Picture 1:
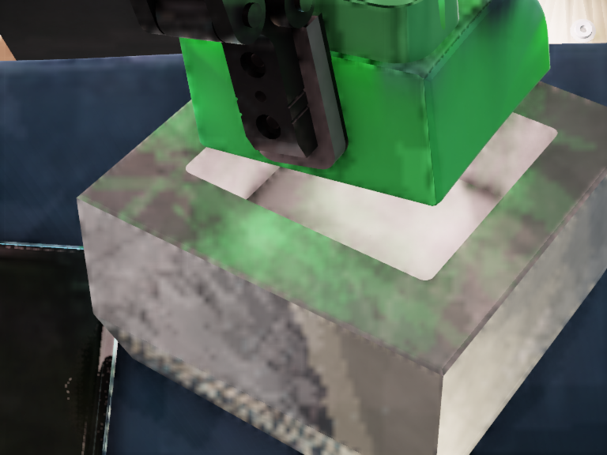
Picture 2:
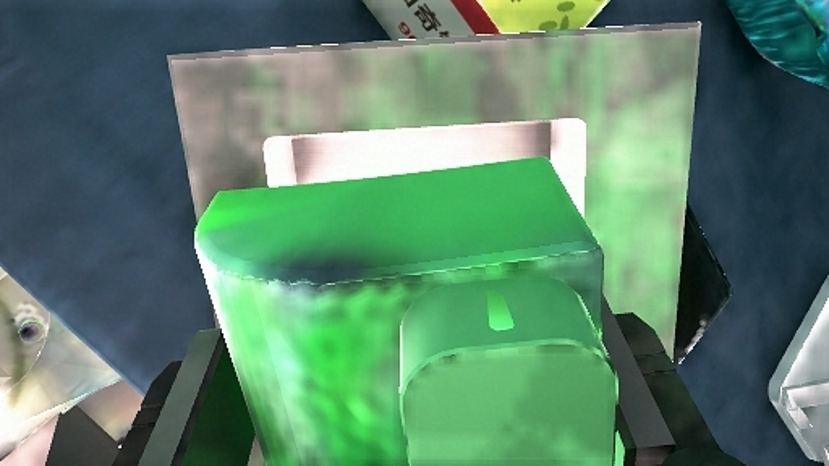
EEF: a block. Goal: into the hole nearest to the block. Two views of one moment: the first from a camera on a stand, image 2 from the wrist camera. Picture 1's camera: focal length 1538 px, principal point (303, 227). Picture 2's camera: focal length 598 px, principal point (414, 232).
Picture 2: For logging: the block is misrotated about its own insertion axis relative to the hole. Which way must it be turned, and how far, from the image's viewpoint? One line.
clockwise 3.1 degrees

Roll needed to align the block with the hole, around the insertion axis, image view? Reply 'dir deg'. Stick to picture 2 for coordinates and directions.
cw 3.1

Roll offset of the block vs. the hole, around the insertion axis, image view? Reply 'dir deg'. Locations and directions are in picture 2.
ccw 3.1

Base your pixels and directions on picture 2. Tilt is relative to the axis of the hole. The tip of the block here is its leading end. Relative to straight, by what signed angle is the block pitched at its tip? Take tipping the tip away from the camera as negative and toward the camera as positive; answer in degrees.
+8.5°

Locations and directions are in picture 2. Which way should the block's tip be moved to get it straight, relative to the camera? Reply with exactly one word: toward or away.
away

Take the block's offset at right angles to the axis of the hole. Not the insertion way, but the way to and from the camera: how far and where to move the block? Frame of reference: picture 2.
4 mm closer to the camera

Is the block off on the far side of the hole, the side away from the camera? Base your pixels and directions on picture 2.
Yes

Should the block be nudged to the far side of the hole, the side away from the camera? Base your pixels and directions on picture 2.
No

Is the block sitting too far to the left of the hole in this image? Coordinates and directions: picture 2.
Yes

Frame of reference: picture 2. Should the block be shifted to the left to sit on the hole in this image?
No

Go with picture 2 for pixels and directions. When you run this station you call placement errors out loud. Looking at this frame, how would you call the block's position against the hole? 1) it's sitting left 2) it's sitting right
1
